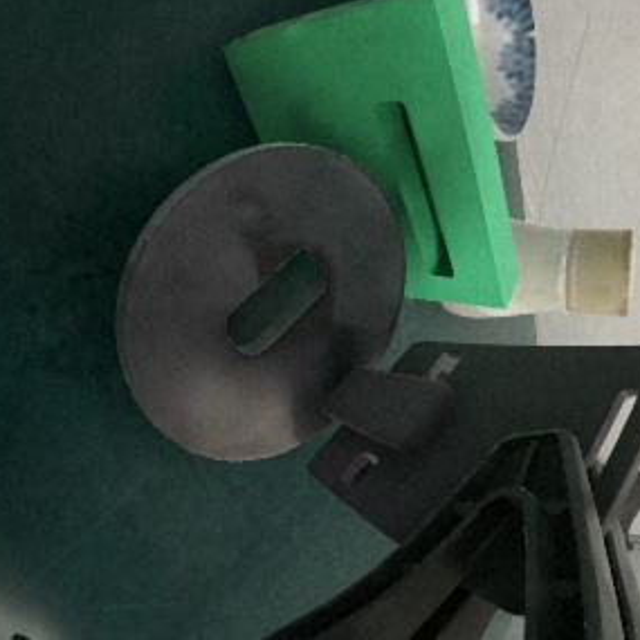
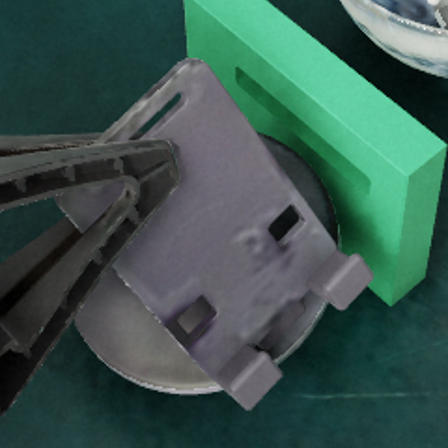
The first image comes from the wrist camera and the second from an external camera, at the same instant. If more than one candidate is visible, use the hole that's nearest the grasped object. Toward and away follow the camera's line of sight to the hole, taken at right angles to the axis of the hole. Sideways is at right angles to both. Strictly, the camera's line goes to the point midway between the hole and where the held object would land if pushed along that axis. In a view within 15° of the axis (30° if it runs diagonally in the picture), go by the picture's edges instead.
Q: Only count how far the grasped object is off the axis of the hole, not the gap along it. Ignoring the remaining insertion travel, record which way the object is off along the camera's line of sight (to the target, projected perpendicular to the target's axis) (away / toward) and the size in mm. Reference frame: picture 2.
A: Away, 5.9 mm
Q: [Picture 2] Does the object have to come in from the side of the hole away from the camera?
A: Yes
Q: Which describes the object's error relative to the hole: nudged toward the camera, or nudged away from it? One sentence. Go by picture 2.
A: It's nudged away from the camera.
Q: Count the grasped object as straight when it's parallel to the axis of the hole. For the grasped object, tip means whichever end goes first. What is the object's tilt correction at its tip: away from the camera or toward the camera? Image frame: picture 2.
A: The tip needs 12° away from the camera.
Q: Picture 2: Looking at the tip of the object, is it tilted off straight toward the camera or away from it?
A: Toward
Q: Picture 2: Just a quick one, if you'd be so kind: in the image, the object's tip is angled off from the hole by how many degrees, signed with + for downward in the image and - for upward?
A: -8°
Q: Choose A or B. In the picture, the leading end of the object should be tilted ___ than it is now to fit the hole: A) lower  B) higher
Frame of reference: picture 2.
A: A
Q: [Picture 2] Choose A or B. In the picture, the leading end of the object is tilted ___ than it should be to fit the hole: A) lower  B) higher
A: B
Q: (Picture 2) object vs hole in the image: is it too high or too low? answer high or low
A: low
